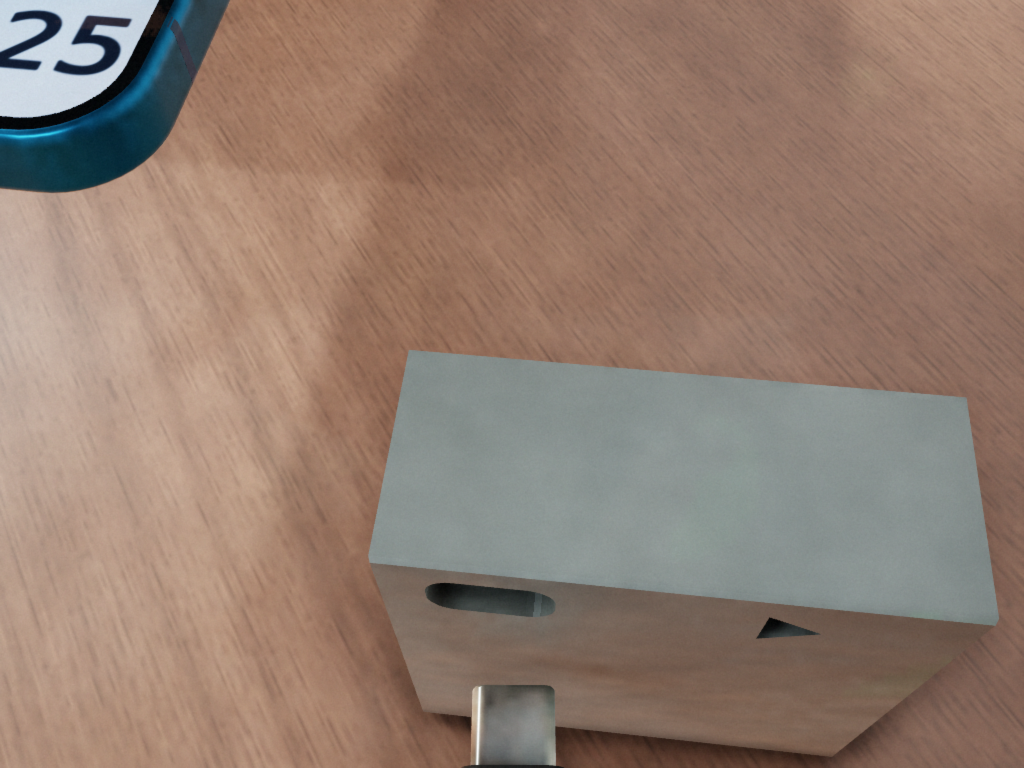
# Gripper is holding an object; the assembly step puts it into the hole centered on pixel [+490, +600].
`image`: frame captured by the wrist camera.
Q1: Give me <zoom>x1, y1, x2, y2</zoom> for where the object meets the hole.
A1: <zoom>340, 448, 660, 768</zoom>
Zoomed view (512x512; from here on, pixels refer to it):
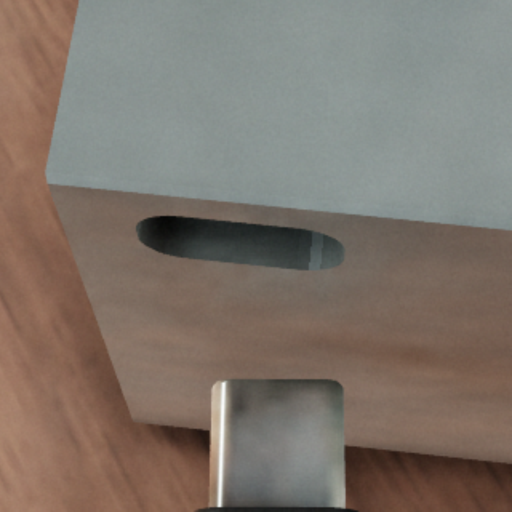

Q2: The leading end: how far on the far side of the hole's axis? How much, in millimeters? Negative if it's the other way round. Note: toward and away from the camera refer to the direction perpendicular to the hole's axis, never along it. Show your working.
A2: Leading end at [277, 383], hole at [240, 243]
Gap along the axis ≈ 3.9 mm
Pushed straight in, it lands at [284, 322]
Its miss has a component of 72.3 px away from the camera
Scale that way ≈ 5.16 px/mm
Offset = 72.3 / 5.16 = 14.0 mm
Final answer: +14.0

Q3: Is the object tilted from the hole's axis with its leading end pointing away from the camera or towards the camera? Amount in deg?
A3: away, 1°

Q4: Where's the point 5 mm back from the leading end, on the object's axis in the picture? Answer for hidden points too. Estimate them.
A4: [277, 465]

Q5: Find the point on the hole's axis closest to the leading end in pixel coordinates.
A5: [231, 311]
